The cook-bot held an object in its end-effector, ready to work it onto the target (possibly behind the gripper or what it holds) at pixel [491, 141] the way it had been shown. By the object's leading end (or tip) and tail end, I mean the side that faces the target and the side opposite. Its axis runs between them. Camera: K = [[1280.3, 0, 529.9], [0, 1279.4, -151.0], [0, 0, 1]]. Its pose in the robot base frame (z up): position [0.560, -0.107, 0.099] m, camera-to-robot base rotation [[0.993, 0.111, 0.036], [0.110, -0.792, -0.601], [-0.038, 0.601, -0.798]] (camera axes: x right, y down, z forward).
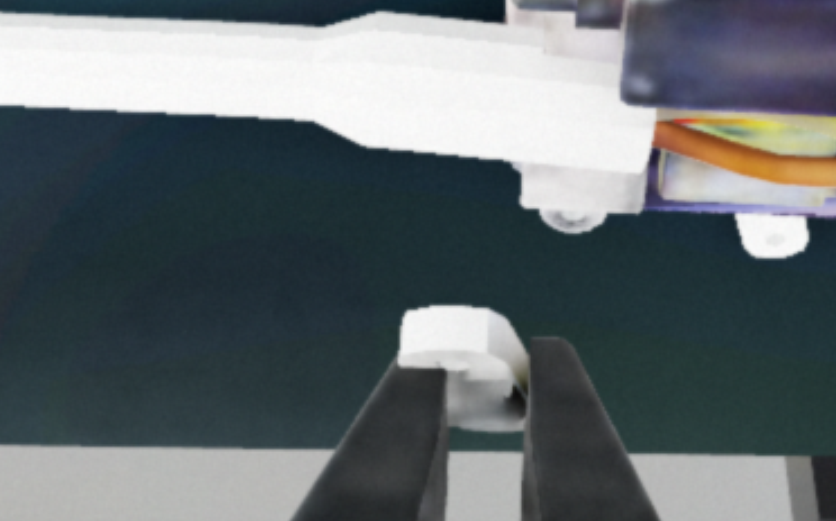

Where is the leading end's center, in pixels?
(476, 353)
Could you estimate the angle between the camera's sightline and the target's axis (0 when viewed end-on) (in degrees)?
50°
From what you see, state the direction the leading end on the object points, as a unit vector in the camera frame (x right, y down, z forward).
[0.03, -0.78, 0.62]
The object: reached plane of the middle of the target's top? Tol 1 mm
No
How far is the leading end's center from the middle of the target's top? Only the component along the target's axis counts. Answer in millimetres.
18 mm
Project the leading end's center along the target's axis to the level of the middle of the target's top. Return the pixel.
(491, 170)
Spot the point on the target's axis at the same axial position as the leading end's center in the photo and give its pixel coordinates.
(477, 324)
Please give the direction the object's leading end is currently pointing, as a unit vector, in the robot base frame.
[-0.03, 0.25, -0.97]
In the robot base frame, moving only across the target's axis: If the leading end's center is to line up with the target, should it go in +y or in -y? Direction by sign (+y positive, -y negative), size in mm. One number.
+4
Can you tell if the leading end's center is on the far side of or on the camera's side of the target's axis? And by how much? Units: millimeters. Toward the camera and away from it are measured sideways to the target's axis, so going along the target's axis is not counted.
Far side, 4 mm
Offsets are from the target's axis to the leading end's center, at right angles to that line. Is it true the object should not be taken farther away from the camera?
Yes
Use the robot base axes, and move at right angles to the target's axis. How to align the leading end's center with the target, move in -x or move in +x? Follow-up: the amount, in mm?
0 mm
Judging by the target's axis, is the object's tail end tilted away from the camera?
Yes
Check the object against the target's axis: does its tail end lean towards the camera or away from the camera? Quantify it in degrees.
Away, 14°
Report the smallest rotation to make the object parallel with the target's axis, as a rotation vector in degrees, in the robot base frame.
[-14, -2, 0]
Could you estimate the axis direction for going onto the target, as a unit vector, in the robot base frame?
[0.00, 0.00, -1.00]
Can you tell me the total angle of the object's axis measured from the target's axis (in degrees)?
14°
